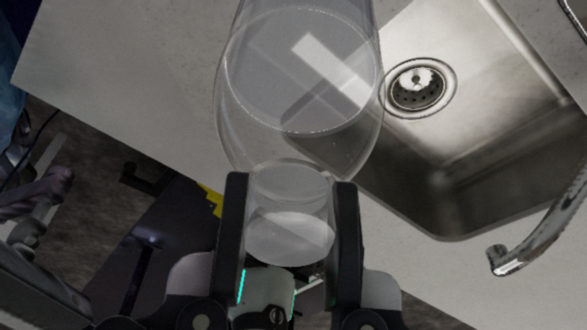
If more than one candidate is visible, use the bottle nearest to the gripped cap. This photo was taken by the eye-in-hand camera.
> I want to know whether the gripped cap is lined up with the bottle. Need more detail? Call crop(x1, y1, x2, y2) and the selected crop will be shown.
crop(200, 110, 390, 300)
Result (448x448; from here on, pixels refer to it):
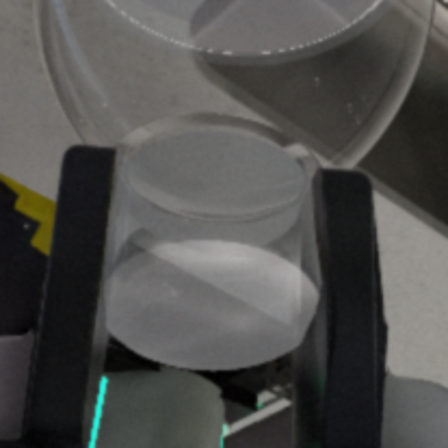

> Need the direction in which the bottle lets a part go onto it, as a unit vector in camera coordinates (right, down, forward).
[0.07, -0.74, 0.67]

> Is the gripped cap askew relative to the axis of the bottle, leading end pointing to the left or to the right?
left

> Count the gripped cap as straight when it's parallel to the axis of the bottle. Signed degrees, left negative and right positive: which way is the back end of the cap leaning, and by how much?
+3°

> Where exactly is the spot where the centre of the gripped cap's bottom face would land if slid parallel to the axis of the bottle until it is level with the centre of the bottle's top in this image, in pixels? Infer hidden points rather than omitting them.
[213, 197]

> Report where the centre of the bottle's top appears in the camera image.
[212, 200]

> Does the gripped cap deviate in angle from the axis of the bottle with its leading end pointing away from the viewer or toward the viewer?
away

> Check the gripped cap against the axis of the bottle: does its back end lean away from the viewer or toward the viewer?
toward

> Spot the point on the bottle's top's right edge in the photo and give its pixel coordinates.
[327, 211]

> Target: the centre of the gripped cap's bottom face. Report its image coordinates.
[212, 206]

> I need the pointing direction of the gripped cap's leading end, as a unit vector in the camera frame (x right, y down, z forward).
[0.01, -0.69, 0.72]

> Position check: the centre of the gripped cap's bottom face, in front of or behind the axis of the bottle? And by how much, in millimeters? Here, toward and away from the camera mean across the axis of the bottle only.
in front, 0.8 mm

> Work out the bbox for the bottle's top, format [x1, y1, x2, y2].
[97, 123, 328, 264]

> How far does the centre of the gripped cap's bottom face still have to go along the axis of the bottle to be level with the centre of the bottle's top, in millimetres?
1.6 mm

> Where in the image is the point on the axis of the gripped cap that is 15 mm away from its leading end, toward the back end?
[210, 293]
